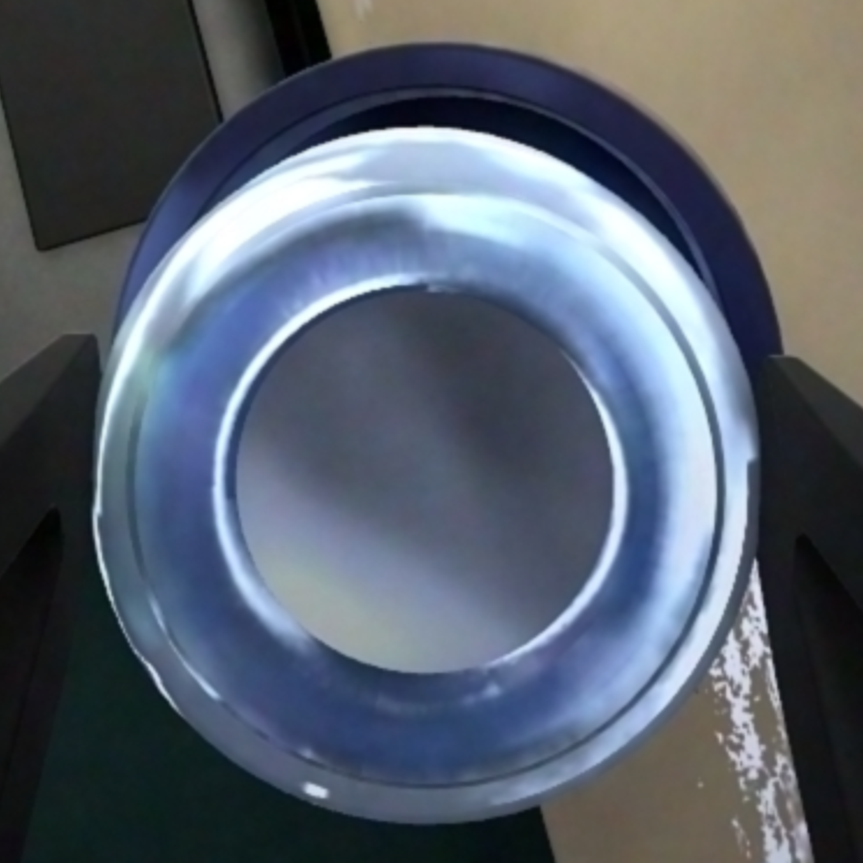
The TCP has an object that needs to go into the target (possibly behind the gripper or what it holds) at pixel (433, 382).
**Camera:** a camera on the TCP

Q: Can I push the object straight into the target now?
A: No. Tilt the object's back end 7° to the left and 5° toward the top of the picture, pivoting on its leading end. Shift the object 4 mm toward the top of the picture. Then push it straight in.
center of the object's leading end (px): x=422, y=432
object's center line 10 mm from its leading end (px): x=423, y=465
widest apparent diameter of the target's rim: 611 px
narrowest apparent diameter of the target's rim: 579 px
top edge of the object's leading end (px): x=421, y=126
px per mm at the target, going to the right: 9.5
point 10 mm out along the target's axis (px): x=422, y=399
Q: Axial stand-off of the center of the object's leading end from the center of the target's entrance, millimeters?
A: Hard to tell from nearly end-on: roughly 3 to 18 mm. A look from the side would help.
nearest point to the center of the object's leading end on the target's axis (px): x=424, y=396
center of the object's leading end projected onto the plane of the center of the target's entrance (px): x=432, y=416
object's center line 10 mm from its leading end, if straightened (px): x=409, y=455
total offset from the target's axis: 4 mm
